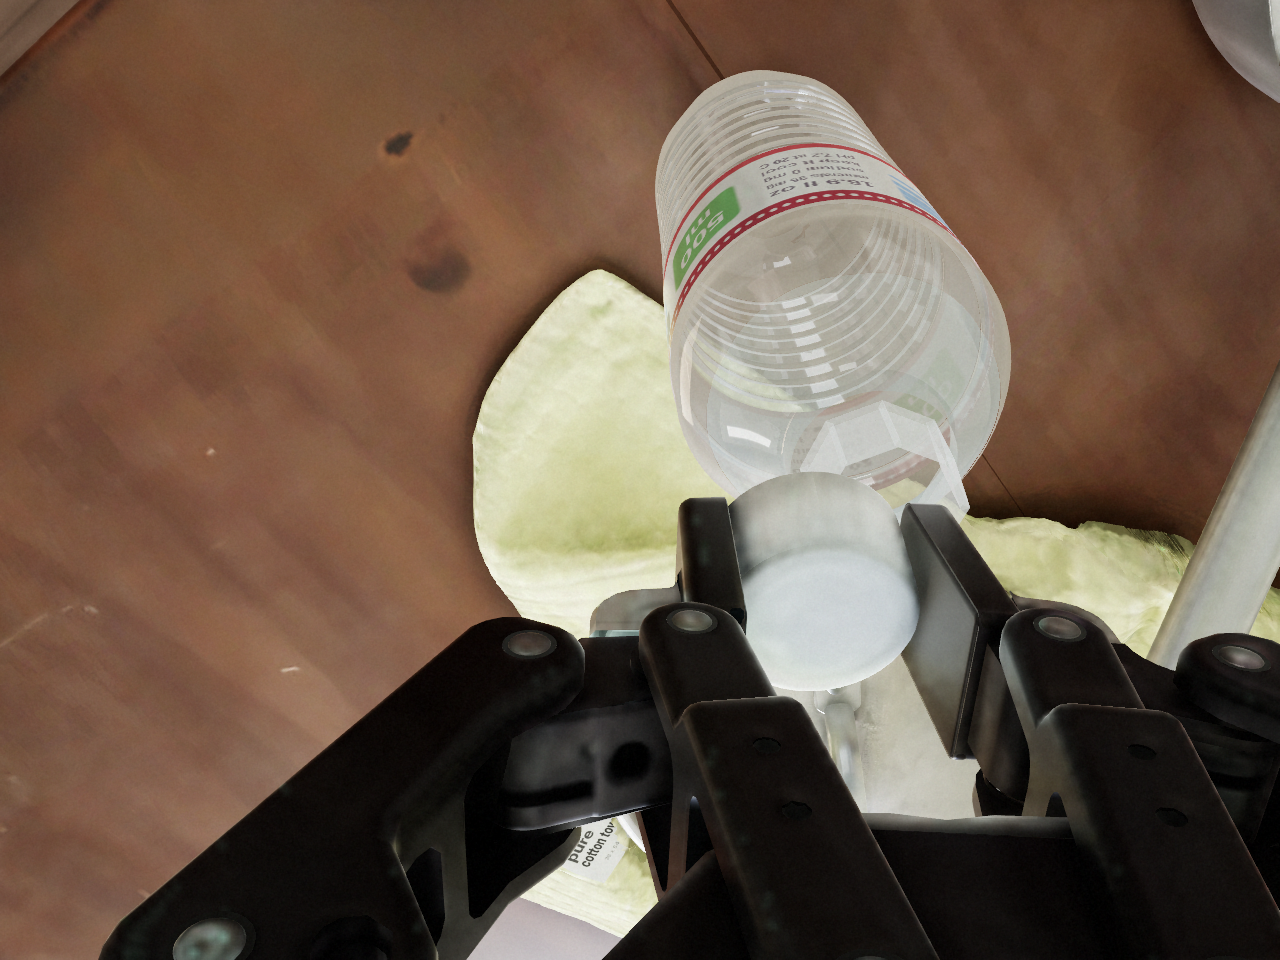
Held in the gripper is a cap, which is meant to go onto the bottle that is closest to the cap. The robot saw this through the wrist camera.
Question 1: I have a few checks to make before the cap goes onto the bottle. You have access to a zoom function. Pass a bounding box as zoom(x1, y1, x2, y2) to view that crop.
zoom(540, 240, 1150, 850)
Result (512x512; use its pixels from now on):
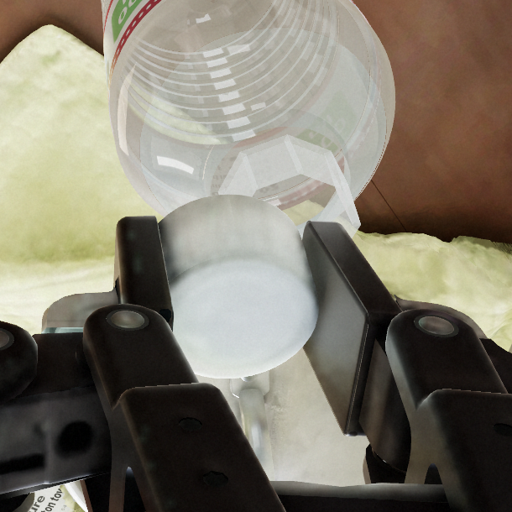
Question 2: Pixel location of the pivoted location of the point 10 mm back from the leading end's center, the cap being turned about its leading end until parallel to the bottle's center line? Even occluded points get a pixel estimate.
(229, 291)
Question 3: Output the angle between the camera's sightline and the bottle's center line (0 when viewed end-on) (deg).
35
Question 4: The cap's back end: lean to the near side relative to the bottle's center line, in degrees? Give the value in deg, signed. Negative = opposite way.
-4
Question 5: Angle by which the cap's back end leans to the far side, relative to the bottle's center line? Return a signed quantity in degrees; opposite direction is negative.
4
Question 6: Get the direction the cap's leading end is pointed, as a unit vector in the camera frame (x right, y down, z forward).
[-0.01, -0.58, 0.81]
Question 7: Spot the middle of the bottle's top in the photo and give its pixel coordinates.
(294, 225)
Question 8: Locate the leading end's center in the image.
(221, 259)
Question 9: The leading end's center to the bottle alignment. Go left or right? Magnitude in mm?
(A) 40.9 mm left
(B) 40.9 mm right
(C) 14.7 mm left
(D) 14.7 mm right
D
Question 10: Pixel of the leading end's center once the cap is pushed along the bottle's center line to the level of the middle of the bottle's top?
(218, 248)
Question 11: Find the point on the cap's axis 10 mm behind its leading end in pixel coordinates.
(228, 295)
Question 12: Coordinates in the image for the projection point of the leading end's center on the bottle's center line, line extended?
(299, 236)
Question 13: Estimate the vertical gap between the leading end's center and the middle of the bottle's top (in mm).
3.9
